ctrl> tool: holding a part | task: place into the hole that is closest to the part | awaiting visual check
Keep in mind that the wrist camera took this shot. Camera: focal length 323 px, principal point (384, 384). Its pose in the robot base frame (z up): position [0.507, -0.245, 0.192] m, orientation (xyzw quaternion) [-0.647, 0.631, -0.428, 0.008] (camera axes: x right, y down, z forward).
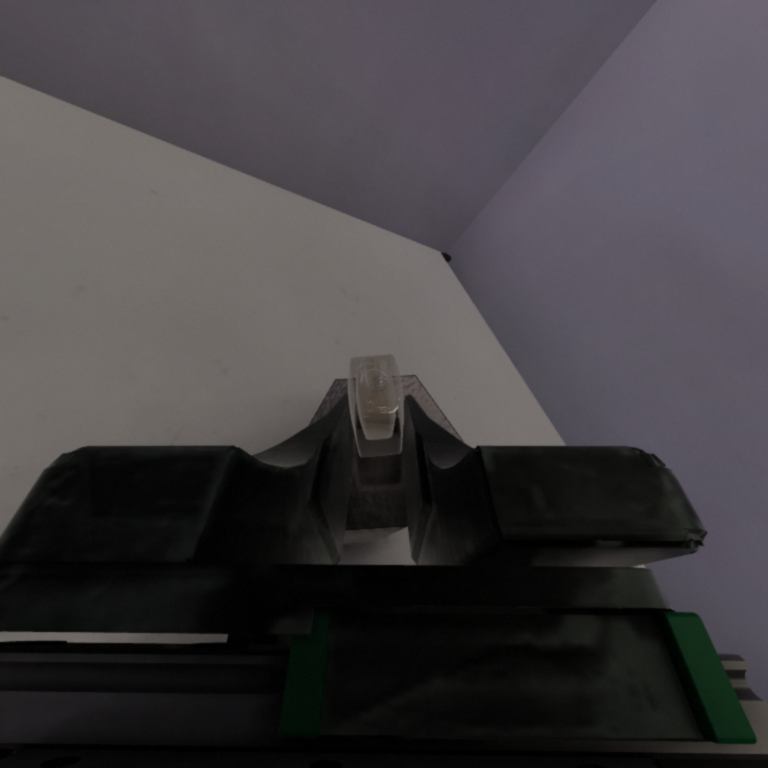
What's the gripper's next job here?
Tilt the part's tail end 15° toward the bottom of the picture, pivoting on its leading end. Turn it 2° clockwise, as seen from its tail end. Move the part 1 mm to the right and 11 mm toward the bottom of the picture. Then slide it straight in.
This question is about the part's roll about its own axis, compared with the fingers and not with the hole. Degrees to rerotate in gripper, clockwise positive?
+6°
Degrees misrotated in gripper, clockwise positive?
-6°
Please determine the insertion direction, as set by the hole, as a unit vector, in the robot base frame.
[0.30, -0.56, -0.78]
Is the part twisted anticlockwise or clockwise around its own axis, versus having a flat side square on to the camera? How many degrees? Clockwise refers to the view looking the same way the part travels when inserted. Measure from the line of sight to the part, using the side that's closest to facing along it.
Anticlockwise, 1°
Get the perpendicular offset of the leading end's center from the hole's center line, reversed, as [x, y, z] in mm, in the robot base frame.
[-10.0, -1.0, -3.1]
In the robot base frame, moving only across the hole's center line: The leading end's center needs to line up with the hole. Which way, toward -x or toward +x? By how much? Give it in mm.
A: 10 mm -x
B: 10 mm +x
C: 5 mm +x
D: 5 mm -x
A
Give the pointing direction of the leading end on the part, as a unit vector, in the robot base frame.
[0.03, -0.57, -0.82]
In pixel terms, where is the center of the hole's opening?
(379, 447)
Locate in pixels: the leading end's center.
(377, 423)
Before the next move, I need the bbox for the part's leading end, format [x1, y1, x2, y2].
[354, 392, 404, 459]
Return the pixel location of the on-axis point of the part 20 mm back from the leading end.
(376, 402)
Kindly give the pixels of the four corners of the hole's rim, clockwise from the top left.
(355, 413), (399, 411), (404, 482), (357, 485)
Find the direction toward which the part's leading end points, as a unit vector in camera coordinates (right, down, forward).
[0.02, 0.54, 0.84]
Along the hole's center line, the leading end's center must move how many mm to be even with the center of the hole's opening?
Unclear when looking along the axis: probably 0 to 8 mm. A side view would help.
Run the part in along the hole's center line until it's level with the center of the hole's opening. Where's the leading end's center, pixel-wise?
(377, 425)
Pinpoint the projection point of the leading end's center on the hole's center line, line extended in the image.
(379, 446)
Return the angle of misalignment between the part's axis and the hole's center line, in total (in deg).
15°
